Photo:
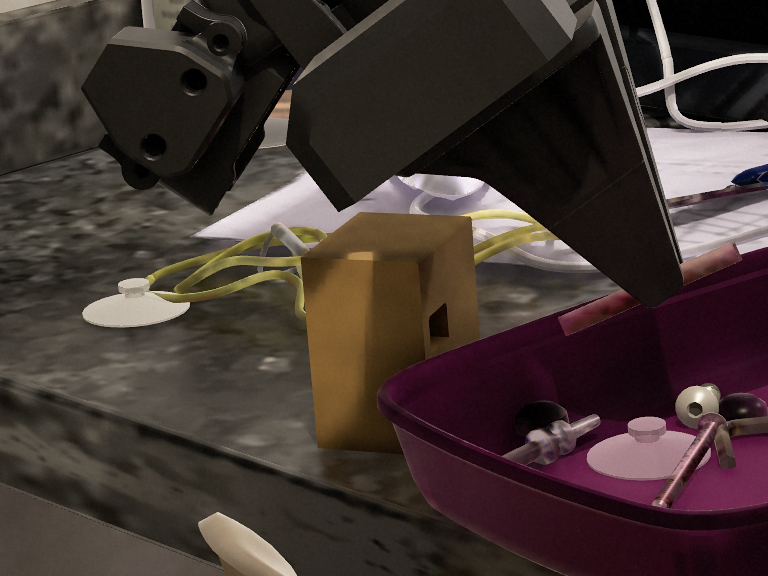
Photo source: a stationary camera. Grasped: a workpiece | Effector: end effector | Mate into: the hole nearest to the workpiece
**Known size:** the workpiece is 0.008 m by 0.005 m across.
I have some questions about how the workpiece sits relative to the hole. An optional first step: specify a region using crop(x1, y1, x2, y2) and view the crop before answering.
crop(320, 130, 640, 450)
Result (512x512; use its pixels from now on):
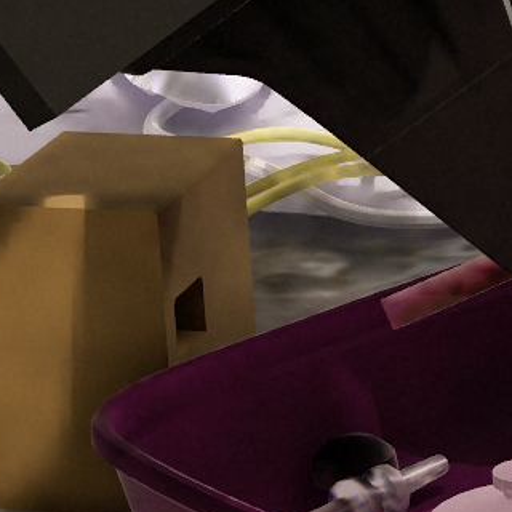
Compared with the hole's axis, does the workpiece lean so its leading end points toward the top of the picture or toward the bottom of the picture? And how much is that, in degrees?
Down, 26°
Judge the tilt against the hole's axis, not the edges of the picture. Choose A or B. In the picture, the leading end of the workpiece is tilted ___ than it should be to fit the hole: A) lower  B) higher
A
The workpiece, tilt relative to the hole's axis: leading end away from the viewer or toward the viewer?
Toward
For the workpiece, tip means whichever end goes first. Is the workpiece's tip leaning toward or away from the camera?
It's leaning toward the camera.
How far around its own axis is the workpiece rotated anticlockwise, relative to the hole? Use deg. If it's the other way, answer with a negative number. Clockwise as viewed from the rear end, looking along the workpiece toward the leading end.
-14
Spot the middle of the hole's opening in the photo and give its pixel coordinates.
[190, 316]
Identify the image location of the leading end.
[390, 313]
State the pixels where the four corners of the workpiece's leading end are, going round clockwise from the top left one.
[380, 300], [388, 297], [401, 327], [393, 330]
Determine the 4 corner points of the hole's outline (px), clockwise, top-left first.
[173, 300], [202, 274], [206, 331], [178, 358]
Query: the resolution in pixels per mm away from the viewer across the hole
2.3
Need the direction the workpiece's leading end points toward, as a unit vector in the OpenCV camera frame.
[-0.89, 0.40, 0.22]
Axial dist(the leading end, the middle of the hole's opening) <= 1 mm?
No
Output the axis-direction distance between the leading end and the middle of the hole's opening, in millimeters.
32.9 mm
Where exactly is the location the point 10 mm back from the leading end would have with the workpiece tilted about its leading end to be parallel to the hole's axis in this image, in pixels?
[453, 317]
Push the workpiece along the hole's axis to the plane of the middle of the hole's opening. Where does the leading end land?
[190, 302]
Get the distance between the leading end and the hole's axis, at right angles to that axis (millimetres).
2.1 mm
